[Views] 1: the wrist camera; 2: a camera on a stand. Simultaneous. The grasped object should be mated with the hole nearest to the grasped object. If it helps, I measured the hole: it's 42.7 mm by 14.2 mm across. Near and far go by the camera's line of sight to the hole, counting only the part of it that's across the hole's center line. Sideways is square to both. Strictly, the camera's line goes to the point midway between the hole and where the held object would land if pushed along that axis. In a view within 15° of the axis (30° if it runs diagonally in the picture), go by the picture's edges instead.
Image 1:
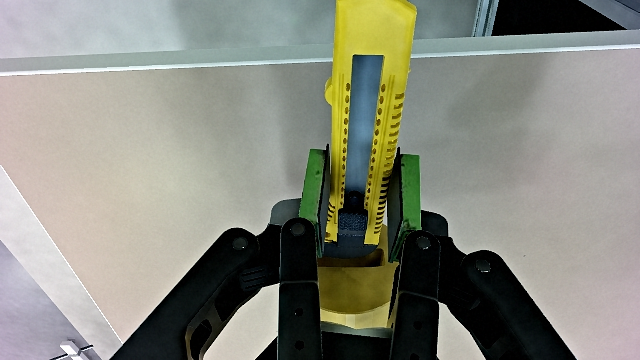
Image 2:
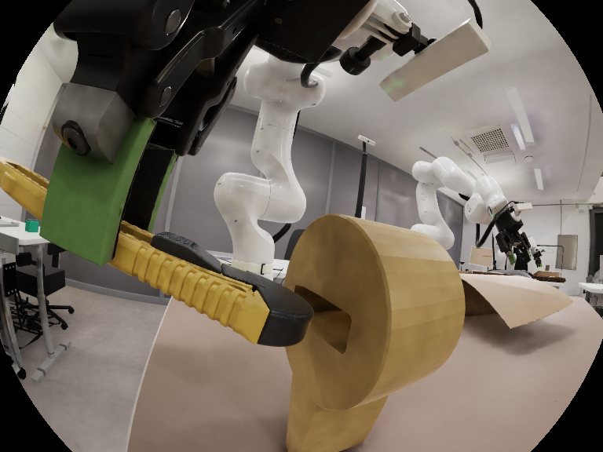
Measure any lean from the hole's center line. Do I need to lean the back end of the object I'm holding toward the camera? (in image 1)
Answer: No.
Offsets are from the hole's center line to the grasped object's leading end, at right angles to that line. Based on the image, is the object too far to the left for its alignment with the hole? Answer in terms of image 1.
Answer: Yes
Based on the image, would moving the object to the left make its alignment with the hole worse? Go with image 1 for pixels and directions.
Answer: Yes
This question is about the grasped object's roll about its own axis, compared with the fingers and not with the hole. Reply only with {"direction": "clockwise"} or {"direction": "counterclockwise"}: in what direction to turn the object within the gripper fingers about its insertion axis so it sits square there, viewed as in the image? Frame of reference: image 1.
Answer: {"direction": "clockwise"}
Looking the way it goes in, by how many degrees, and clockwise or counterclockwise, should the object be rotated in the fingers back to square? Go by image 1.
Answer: It should be rotated 1.8° clockwise back to square.
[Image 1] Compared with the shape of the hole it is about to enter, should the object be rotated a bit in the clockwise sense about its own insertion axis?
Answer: No
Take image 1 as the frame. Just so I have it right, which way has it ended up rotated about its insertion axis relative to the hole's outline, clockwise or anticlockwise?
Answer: Clockwise
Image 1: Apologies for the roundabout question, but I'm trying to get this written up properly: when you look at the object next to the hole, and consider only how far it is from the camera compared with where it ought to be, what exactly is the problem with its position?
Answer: It's too close to the camera
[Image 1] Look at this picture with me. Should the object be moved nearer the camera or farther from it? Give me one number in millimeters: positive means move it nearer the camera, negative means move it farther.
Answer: -1.5 mm
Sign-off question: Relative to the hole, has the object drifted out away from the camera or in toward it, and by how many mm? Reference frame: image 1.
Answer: In toward the camera, 1.5 mm
